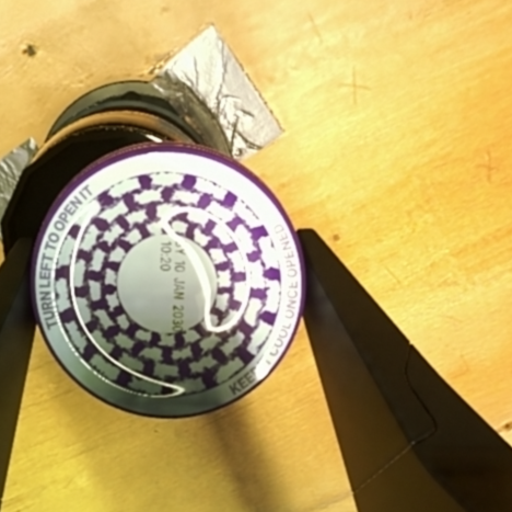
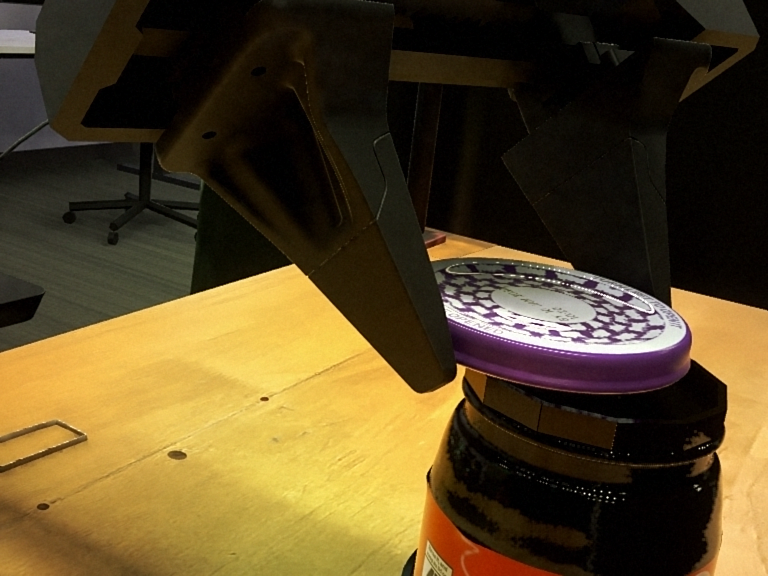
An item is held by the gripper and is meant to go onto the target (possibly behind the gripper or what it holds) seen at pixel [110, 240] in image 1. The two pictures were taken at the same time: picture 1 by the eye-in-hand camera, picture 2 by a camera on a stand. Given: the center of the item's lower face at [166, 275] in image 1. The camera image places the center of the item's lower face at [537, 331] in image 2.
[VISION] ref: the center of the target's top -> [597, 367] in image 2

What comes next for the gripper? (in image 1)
Move the item 15.6 mm left and 4.6 mm toward the camera. Then push it straight on.
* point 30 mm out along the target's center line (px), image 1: [96, 279]
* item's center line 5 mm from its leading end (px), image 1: [166, 281]
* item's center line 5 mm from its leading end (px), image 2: [541, 310]
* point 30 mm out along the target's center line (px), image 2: [620, 244]
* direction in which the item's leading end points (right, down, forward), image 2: [-0.13, 0.94, 0.30]
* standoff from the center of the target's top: 8.4 mm
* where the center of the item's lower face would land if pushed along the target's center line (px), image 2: [532, 365]
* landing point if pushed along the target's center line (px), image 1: [165, 264]
